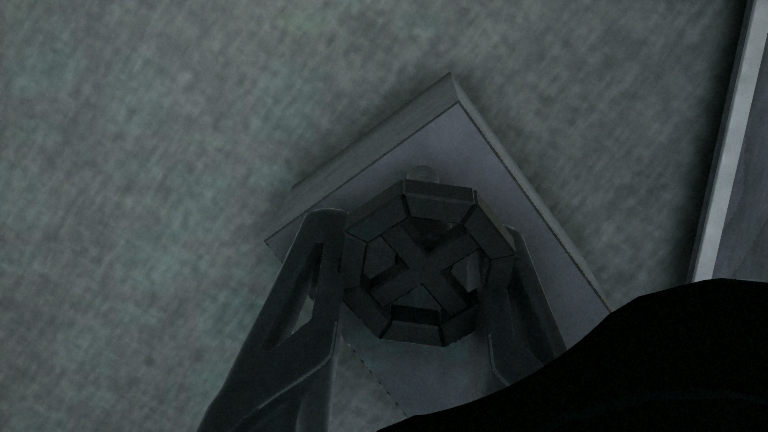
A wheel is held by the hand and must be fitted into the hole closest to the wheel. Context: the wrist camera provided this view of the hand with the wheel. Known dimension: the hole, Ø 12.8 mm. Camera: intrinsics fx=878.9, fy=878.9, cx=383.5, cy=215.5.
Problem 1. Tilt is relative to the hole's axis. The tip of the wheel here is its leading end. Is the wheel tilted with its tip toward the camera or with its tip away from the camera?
It's tilted 12° with its tip toward the camera.
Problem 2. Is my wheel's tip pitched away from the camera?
No.
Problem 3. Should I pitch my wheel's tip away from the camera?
Yes.
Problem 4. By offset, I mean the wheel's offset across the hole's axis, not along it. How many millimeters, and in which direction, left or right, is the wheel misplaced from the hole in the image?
2 mm, right
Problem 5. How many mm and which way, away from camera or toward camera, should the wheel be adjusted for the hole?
10 mm away from the camera.
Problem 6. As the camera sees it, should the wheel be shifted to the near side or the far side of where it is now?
the far side
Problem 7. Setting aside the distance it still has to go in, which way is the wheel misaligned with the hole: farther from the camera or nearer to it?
Nearer
